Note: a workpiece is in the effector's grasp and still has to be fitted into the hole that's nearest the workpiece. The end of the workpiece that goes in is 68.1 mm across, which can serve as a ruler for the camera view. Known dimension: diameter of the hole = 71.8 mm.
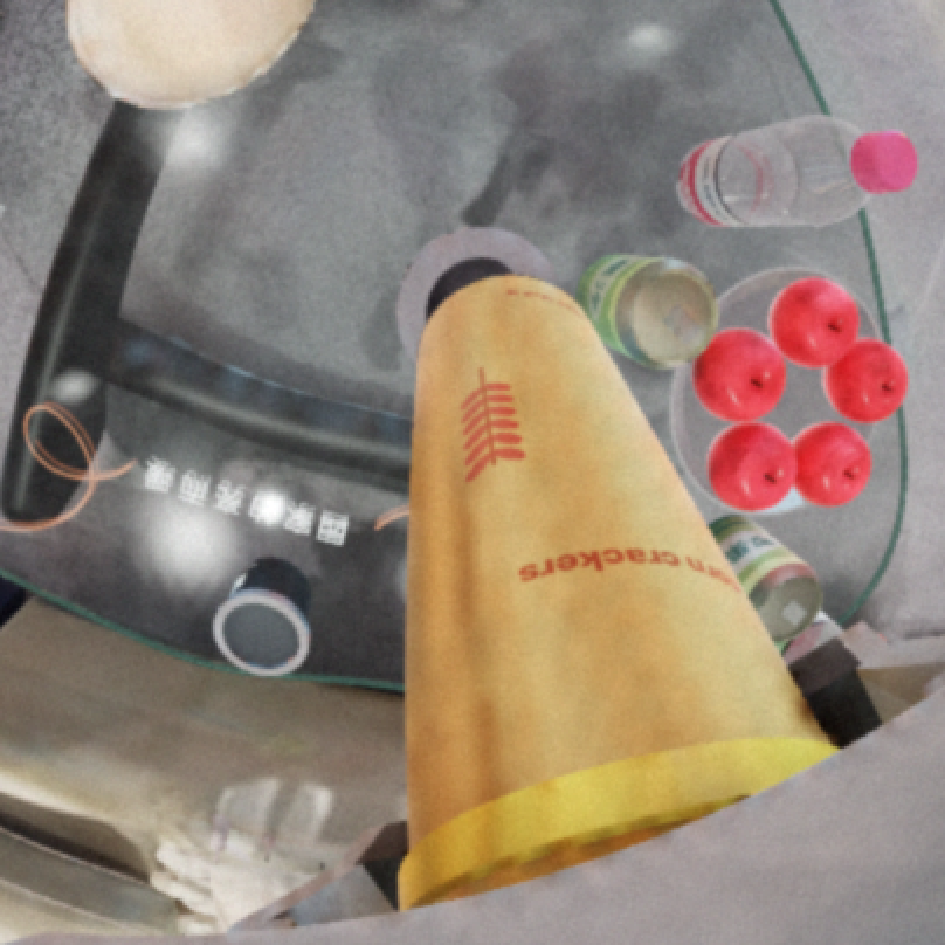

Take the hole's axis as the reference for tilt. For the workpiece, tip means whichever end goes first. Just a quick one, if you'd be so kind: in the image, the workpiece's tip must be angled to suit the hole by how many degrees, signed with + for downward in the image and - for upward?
+13.4°
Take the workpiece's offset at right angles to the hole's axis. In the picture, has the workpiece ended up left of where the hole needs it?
Yes
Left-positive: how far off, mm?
11 mm
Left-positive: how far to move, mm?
-11 mm
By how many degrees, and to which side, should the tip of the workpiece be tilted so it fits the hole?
3.4° to the left
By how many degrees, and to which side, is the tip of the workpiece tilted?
3.4° to the right
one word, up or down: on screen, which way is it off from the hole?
up
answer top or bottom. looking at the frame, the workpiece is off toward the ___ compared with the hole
top
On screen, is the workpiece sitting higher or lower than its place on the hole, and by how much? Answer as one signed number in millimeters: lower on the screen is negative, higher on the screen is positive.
+4 mm
